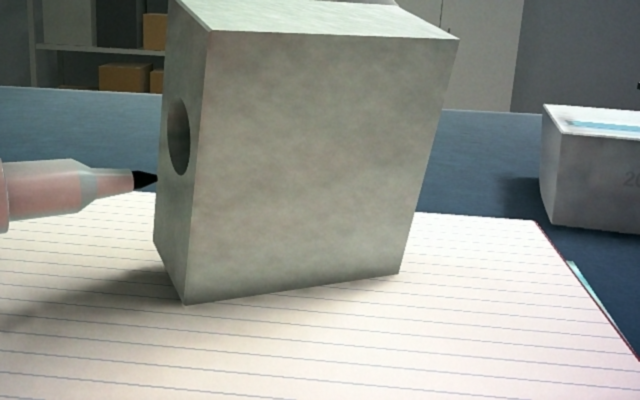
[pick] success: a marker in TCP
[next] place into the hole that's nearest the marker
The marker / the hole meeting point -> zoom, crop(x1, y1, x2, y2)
crop(0, 0, 290, 290)
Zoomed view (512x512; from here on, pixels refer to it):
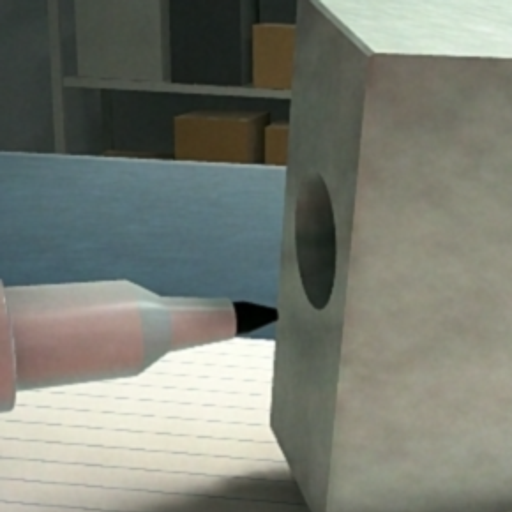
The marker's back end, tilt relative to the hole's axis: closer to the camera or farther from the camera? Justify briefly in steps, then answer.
If it were straight, the marker would be seen about 76° from end-on
It's seen about 72° from end-on
Its back end leans 76 - 72 = 4° closer to the camera, so its leading end points farther from the camera
=> Closer
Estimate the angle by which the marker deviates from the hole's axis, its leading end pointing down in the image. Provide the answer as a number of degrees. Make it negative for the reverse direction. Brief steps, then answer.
Leading end at (276, 314)
20 mm back along its center line: (113, 329)
If it were straight, that would be at (110, 324)
The difference has a component of 5.0 px down in the image
At about 8.39 px/mm, that's 5.0 / 8.39 = 0.6 mm
Its back end leans asin(0.6 / 20) = 2° that way, so its leading end points up in the image
=> -2
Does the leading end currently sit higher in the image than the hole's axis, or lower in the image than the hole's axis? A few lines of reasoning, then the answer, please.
Leading end at (276, 314), hole at (314, 239)
Gap along the axis ≈ 6.3 mm
Pushed straight in, it lands at (324, 311)
Its miss has a component of 72.2 px down in the image
Scale that way ≈ 7.71 px/mm
Offset = 72.2 / 7.71 = 9.4 mm
=> Lower
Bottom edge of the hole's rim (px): (319, 310)
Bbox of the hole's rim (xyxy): [295, 168, 336, 309]
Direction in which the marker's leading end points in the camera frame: [0.85, -0.11, 0.52]
